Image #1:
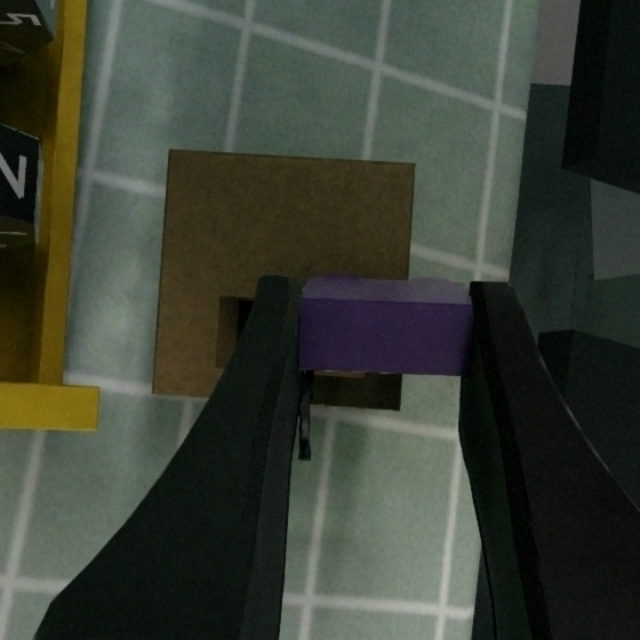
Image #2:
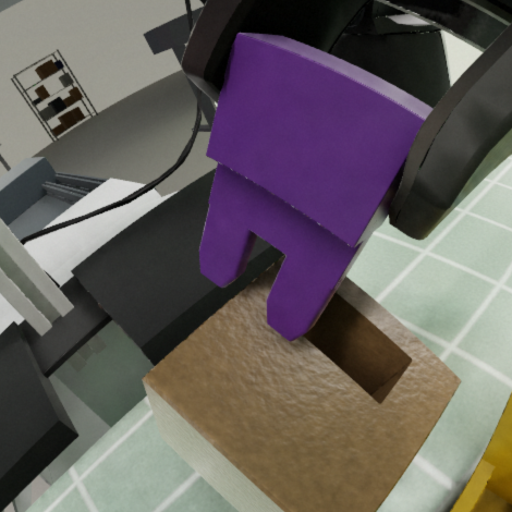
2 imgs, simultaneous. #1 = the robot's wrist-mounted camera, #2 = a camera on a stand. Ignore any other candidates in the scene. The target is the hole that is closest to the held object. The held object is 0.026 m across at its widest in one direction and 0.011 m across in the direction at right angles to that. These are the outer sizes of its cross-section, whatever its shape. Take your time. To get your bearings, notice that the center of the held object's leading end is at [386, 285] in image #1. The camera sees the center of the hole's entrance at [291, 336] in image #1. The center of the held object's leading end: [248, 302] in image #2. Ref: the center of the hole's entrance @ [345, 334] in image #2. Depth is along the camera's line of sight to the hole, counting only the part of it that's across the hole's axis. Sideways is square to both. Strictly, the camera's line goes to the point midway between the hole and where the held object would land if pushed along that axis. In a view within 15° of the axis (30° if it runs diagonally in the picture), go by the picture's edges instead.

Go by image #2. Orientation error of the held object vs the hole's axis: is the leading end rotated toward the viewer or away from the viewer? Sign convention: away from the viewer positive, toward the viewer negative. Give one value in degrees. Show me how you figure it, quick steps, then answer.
If it were straight, the held object would be seen about 34° from end-on
It's seen about 45° from end-on
Its back end leans 45 - 34 = 11° away from the viewer, so its leading end points toward the viewer
=> -11
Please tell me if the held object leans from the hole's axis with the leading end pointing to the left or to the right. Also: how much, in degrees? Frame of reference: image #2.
Left, 3°
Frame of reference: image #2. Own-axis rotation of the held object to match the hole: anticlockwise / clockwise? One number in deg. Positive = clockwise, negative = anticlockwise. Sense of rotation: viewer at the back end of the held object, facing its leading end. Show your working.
Across its leading end, its midline runs from [202, 268] to [296, 340]
Matched to the hole, that would run from [203, 267] to [295, 341]
So it's rolled about 1° anticlockwise
=> 1
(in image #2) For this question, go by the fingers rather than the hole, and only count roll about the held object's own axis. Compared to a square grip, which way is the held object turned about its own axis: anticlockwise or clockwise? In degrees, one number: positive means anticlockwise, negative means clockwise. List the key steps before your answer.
Across its leading end, its midline runs from [202, 268] to [296, 340]
Square in the fingers, that would run from [201, 269] to [297, 340]
So it's rolled about 1° clockwise
=> -1
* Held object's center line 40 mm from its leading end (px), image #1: [385, 327]
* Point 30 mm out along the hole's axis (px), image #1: [277, 337]
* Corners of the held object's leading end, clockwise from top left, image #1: [324, 272], [449, 277], [448, 297], [323, 293]
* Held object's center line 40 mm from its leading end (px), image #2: [325, 111]
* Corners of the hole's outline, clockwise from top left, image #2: [270, 308], [310, 272], [413, 360], [380, 404]
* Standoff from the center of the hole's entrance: 3.1 mm
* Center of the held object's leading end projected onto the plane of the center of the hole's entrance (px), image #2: [246, 310]
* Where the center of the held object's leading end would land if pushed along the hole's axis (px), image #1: [385, 285]
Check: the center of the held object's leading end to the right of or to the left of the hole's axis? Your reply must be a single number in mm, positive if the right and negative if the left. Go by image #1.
18.3
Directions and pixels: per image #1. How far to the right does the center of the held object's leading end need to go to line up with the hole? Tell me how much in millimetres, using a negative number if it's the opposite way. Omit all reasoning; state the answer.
-18.3
